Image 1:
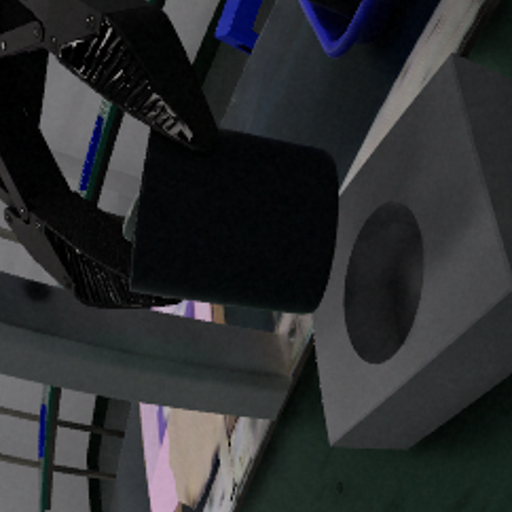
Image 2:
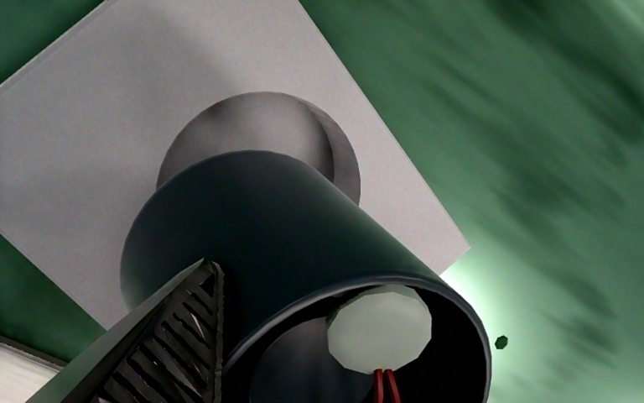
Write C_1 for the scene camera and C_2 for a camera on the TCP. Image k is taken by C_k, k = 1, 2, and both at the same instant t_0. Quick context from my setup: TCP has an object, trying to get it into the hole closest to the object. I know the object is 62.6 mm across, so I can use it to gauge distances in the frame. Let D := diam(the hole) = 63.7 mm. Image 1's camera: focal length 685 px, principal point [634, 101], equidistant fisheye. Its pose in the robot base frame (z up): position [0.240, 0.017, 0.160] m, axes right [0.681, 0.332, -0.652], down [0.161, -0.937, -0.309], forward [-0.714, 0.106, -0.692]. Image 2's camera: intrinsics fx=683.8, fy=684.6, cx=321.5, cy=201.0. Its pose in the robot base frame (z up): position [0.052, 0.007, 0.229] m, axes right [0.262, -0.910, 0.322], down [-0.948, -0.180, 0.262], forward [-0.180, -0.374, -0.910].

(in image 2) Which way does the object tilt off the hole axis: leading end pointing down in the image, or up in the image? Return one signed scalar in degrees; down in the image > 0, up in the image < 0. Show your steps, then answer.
Leading end at [238, 258]
50 mm back along its center line: [311, 367]
If it were straight, that would be at [291, 343]
The difference has a component of 29.6 px down in the image
At about 4.44 px/mm, that's 29.6 / 4.44 = 6.7 mm
Its back end leans asin(6.7 / 50) = 8° that way, so its leading end points up in the image
=> -8
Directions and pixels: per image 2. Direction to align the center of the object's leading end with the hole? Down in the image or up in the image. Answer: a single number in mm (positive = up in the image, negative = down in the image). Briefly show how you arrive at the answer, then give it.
Leading end at [238, 258], hole at [263, 197]
Gap along the axis ≈ 26.0 mm
Pushed straight in, it lands at [220, 229]
Its miss has a component of 27.7 px down in the image
Scale that way ≈ 3.17 px/mm
Offset = 27.7 / 3.17 = 8.7 mm
=> 8.7
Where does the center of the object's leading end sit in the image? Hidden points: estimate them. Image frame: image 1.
[316, 232]
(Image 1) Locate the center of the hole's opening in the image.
[379, 281]
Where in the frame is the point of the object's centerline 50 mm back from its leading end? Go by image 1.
[188, 210]
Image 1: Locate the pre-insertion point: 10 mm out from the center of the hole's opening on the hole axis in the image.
[357, 277]
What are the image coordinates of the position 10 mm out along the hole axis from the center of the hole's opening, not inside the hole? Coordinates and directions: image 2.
[271, 206]
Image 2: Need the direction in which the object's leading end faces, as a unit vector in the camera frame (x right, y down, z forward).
[-0.40, -0.38, 0.84]
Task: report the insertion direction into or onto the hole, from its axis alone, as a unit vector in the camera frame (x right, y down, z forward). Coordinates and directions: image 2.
[-0.32, -0.26, 0.91]
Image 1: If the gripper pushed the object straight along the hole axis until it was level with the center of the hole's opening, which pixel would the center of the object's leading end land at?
[375, 246]
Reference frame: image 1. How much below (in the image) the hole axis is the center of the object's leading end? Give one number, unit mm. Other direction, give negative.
-13.2
